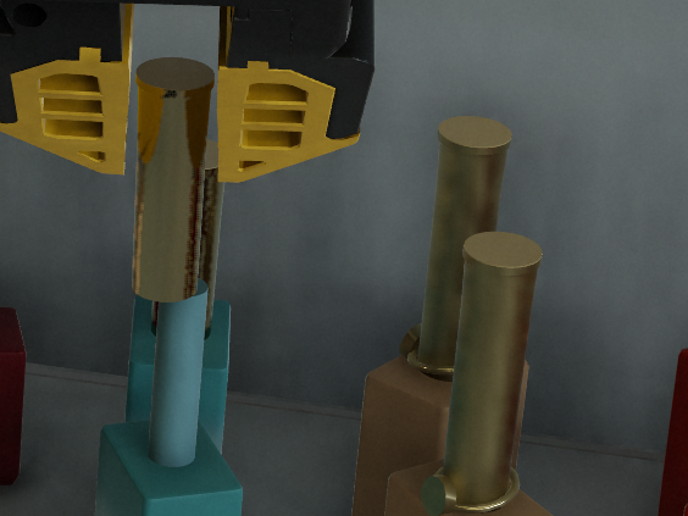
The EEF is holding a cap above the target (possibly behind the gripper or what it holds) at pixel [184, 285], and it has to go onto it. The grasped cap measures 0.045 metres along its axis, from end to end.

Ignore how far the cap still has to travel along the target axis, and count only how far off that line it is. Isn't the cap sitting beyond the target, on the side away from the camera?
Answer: No
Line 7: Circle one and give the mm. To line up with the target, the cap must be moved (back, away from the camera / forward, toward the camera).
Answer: Back, away from the camera, 5 mm
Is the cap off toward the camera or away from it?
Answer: toward
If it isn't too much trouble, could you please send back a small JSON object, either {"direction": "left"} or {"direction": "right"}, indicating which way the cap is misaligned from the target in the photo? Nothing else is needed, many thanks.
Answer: {"direction": "left"}
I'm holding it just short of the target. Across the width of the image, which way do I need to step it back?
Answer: To the right.
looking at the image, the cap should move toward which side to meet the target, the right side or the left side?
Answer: the right side
